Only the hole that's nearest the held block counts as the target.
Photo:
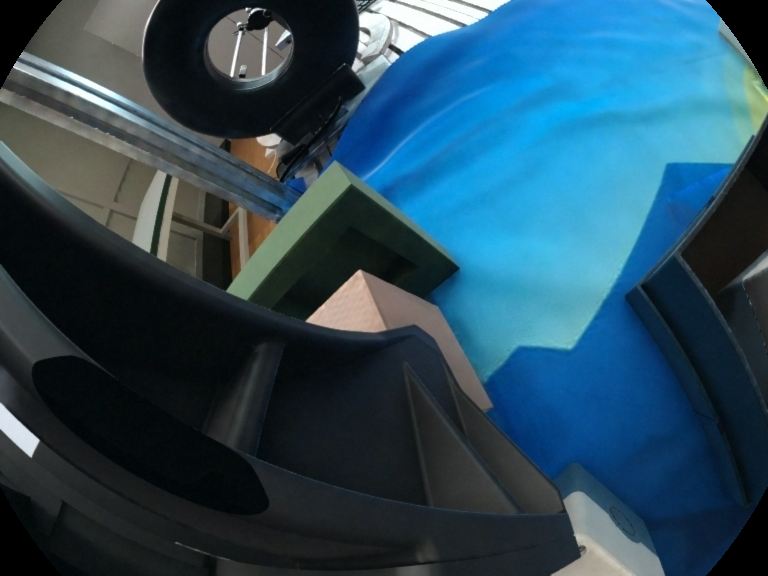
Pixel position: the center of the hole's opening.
[348, 287]
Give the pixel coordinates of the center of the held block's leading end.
[361, 327]
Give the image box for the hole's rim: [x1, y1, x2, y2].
[268, 225, 419, 326]
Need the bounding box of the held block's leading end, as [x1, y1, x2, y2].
[275, 268, 438, 363]
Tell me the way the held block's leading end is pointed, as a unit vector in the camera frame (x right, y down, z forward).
[-0.36, -0.74, 0.57]
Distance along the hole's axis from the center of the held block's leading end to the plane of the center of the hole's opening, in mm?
23 mm
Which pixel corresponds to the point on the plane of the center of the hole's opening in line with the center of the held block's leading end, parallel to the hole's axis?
[343, 290]
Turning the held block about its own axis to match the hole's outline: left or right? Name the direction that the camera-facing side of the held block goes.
Right
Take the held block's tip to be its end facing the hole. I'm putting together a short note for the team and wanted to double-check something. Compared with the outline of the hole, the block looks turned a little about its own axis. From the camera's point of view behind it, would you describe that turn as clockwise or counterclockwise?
Counterclockwise
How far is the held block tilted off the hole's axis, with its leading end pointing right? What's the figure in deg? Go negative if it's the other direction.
4
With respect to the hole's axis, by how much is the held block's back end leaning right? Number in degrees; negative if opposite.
-4
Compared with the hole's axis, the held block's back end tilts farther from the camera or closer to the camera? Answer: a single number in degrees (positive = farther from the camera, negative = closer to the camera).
-5
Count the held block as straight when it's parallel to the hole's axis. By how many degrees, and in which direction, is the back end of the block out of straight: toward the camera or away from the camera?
5°, toward the camera
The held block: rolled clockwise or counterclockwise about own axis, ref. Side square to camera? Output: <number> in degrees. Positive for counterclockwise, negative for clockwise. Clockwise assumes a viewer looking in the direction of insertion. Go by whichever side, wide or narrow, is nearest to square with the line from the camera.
34
